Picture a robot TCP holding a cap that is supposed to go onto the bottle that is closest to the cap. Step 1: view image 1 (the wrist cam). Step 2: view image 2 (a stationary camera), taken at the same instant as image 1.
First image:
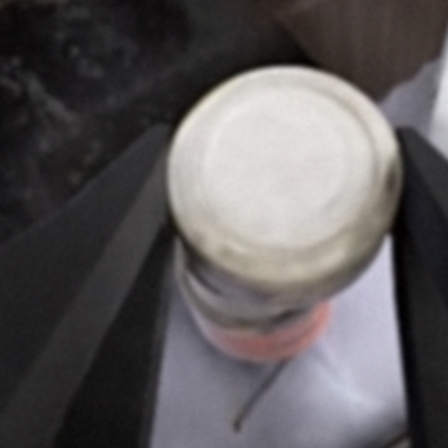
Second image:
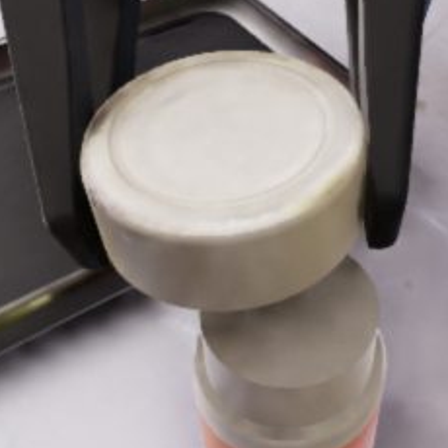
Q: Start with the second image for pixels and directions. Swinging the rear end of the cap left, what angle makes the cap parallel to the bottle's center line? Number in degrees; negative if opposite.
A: -3

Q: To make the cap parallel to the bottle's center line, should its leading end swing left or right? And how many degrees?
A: Left, 3°
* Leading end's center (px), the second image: (235, 206)
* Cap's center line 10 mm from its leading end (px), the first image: (283, 175)
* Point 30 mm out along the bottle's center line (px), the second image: (292, 133)

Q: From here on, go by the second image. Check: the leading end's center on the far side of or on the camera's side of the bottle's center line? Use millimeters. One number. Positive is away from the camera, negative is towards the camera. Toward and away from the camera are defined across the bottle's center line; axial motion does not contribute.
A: 2.6

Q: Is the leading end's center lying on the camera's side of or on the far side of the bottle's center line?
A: Far side
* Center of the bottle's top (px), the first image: (249, 229)

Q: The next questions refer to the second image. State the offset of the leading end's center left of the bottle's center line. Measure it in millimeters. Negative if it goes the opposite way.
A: 6.6

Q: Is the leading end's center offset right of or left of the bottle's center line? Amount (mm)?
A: Left, 6.6 mm

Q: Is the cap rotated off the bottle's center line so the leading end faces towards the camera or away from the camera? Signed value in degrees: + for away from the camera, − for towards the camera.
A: -1
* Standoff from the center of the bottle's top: 16.5 mm
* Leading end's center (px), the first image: (283, 204)
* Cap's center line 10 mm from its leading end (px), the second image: (227, 142)
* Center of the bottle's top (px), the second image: (289, 306)
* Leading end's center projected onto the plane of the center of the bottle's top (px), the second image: (239, 292)
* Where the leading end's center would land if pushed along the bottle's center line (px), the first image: (289, 243)

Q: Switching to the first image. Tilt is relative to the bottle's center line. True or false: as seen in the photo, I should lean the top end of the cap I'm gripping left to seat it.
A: True

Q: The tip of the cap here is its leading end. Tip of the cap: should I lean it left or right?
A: Right.

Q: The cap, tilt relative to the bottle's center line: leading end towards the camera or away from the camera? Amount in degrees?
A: Away, 1°
